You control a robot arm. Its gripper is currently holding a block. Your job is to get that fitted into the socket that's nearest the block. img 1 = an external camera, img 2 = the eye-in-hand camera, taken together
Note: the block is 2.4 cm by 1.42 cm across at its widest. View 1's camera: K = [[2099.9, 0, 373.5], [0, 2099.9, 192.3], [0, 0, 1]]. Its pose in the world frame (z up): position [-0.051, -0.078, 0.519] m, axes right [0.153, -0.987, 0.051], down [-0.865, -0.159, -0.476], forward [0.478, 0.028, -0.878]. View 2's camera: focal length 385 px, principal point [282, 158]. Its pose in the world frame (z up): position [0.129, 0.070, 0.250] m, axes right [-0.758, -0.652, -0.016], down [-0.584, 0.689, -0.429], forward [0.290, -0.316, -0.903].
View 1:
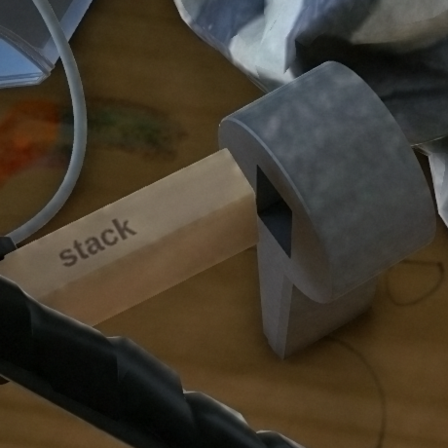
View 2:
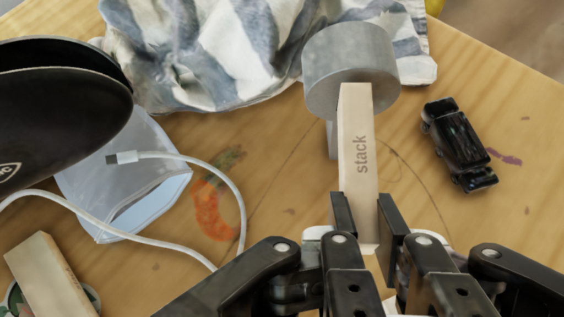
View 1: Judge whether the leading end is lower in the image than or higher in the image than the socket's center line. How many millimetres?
6.9 mm higher
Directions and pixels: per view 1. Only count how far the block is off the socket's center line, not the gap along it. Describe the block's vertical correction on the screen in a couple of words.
Move it down
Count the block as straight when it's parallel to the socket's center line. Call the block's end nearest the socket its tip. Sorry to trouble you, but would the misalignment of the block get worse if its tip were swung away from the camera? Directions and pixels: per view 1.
No
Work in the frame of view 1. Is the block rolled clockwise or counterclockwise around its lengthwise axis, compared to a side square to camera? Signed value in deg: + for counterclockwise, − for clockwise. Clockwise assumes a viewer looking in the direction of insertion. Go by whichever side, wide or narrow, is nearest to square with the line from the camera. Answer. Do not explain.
27
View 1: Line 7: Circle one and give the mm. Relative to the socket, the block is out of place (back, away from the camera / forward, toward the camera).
Forward, toward the camera, 10.0 mm
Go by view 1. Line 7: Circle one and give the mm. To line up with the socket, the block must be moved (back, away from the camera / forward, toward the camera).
Back, away from the camera, 10.0 mm
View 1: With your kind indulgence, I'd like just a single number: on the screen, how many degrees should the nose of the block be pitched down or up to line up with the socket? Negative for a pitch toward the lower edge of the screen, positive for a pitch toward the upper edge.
+3°
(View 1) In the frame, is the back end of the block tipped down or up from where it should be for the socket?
up
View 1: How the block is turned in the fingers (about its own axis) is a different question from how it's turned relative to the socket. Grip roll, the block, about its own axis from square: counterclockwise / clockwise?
counterclockwise
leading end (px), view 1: [244, 195]
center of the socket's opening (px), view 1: [273, 212]
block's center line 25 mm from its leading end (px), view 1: [147, 242]
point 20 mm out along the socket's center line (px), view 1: [202, 253]
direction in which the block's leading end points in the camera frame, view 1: [0.87, -0.44, 0.24]
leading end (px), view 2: [353, 95]
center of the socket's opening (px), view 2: [352, 97]
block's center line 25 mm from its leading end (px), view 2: [355, 141]
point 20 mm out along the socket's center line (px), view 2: [357, 130]
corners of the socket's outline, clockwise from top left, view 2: [341, 84], [371, 82], [362, 109], [335, 111]
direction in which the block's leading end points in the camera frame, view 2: [0.03, -0.92, 0.39]
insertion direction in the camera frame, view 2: [-0.04, -0.90, 0.43]
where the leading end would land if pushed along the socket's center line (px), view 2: [351, 84]
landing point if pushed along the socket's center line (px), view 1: [269, 181]
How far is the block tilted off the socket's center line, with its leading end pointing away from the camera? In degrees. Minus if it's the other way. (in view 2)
-1
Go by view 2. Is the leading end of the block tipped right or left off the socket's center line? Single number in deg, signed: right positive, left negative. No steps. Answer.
5
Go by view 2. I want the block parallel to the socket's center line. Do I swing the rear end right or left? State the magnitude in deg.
5 degrees right
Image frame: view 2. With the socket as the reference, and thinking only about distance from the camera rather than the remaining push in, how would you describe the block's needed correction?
Further from the camera
